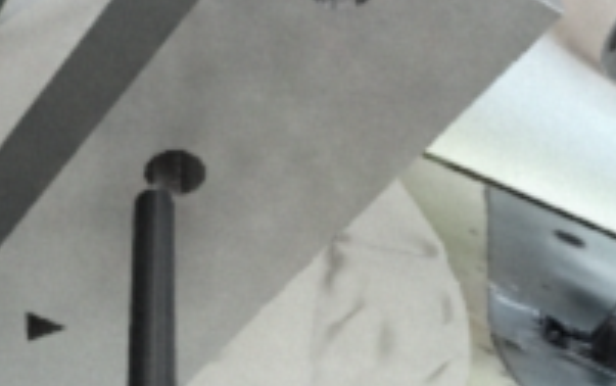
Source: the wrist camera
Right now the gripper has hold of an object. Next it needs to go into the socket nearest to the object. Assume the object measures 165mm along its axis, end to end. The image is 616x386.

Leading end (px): (153, 206)
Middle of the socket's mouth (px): (175, 173)
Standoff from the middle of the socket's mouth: 7.6 mm
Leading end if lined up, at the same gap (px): (175, 203)
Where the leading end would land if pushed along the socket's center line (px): (154, 175)
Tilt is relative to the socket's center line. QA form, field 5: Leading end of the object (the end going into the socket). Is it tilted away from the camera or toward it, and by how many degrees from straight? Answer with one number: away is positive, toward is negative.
11°
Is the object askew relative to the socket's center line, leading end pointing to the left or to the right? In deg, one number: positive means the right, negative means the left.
0
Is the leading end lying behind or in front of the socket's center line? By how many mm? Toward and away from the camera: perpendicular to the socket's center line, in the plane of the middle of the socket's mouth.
Behind, 0.5 mm
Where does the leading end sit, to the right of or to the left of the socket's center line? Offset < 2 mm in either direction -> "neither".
Left
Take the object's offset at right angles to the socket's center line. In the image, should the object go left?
No
